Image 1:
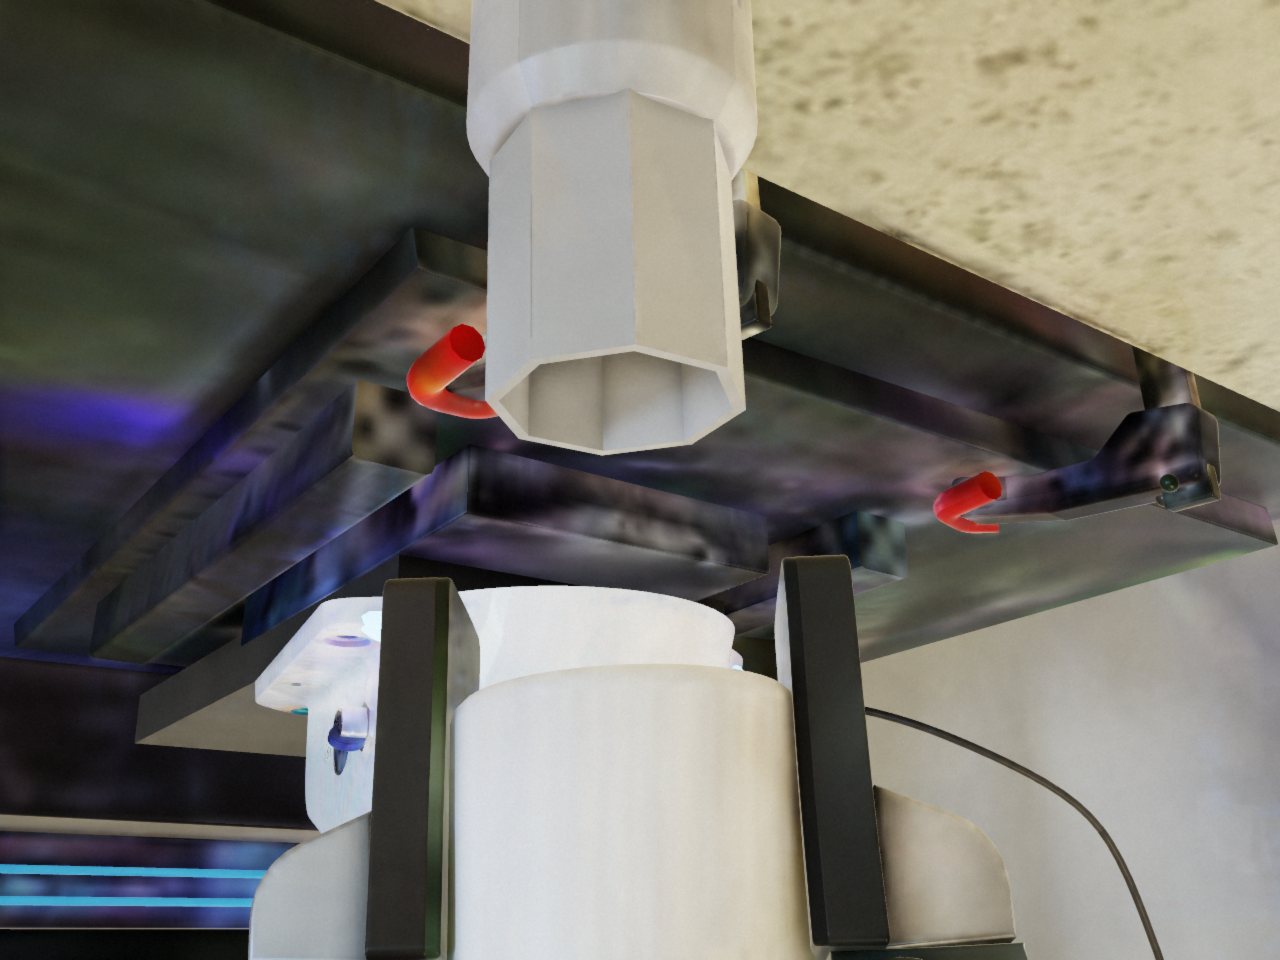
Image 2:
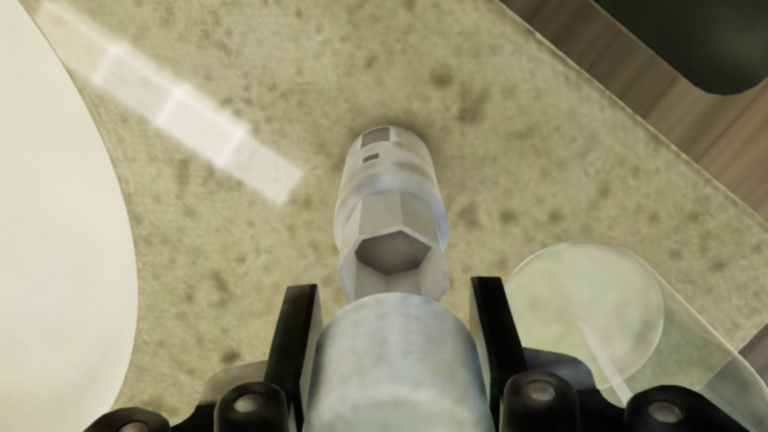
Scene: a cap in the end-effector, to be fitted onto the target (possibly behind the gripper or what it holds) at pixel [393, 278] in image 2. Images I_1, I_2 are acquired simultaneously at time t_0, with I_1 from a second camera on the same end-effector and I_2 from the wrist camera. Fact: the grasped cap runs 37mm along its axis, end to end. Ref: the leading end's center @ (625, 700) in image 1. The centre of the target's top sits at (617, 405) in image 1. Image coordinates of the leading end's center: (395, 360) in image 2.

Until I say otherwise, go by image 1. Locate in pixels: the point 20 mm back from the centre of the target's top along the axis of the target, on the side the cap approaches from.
(621, 571)

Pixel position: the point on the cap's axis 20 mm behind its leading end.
(634, 905)

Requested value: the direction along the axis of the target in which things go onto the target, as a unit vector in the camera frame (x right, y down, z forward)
[-0.03, -0.93, 0.37]

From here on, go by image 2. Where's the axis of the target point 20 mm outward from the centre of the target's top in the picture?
(395, 312)

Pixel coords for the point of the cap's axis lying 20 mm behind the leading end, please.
(395, 416)

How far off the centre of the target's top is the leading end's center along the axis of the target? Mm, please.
35.0 mm

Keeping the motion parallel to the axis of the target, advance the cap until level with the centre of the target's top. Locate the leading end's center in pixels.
(393, 291)

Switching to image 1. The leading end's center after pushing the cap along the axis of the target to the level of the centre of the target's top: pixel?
(617, 390)

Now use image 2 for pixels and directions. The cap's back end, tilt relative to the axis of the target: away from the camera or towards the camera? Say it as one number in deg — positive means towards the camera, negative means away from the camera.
-1

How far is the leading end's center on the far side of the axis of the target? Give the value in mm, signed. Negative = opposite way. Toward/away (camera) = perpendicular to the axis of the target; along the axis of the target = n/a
3.9

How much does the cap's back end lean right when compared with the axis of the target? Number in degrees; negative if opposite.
-1

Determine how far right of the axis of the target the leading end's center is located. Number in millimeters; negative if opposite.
-0.2

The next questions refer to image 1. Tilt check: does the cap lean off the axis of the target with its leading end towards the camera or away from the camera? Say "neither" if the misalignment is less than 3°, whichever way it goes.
neither

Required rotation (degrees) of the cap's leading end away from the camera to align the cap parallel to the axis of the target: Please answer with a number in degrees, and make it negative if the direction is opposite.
-1
